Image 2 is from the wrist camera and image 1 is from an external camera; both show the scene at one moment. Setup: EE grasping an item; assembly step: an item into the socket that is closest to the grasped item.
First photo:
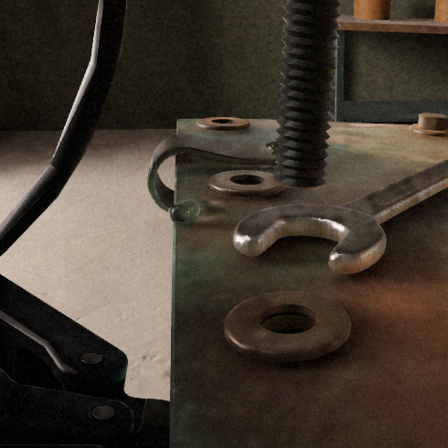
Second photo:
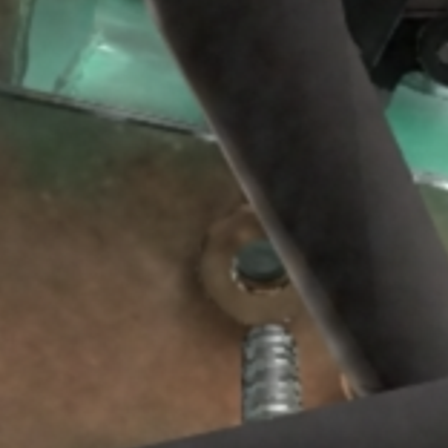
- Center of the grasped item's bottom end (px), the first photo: (299, 183)
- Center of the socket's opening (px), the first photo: (288, 319)
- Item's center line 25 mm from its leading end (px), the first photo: (310, 28)
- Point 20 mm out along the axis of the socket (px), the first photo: (290, 221)
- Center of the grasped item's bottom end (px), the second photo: (268, 347)
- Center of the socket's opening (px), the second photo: (262, 268)
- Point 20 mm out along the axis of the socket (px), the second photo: (265, 318)
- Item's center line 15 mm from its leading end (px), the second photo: (271, 399)
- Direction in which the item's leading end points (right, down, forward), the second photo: [-0.02, -0.52, 0.86]
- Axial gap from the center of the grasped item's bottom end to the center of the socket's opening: 0.027 m
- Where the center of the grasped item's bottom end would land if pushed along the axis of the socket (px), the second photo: (264, 276)
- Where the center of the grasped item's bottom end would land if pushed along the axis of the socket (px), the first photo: (295, 316)
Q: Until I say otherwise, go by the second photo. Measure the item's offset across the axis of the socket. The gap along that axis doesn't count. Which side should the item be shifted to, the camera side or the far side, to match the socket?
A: The camera side, 2 mm.
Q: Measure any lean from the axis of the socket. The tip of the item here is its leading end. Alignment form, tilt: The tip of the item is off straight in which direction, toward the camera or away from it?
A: The tip is off straight by 2.7° toward the camera.
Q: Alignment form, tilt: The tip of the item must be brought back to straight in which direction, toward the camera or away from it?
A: The tip must be brought back 2.7° away from the camera.
